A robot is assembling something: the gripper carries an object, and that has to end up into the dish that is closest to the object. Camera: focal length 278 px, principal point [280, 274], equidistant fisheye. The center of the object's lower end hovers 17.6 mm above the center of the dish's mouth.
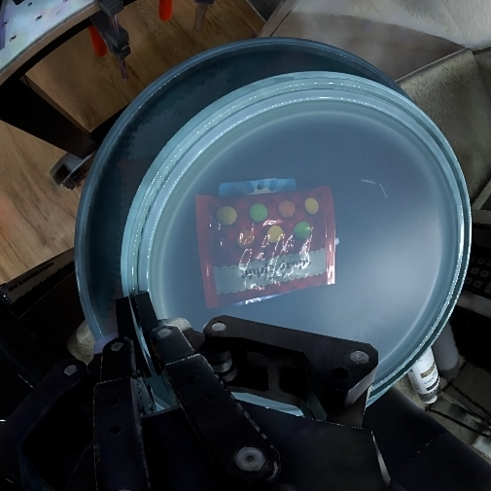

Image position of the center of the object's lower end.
[325, 288]

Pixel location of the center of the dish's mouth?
[328, 261]

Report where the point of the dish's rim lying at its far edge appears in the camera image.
[435, 314]

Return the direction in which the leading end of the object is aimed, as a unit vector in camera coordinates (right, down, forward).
[-0.23, -0.37, 0.90]

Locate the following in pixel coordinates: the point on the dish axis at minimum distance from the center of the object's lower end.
[344, 267]

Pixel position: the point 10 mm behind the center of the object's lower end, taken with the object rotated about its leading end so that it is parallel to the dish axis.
[335, 293]

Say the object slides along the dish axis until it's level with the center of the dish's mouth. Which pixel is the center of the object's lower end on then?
[311, 280]

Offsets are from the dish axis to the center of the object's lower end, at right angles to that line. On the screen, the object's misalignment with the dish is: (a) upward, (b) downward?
(b) downward

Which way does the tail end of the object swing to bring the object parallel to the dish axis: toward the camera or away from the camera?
Away

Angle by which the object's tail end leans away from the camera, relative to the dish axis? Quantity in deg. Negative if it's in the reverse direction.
-4.9

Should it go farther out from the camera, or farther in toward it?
Farther out from the camera, 6.0 mm.
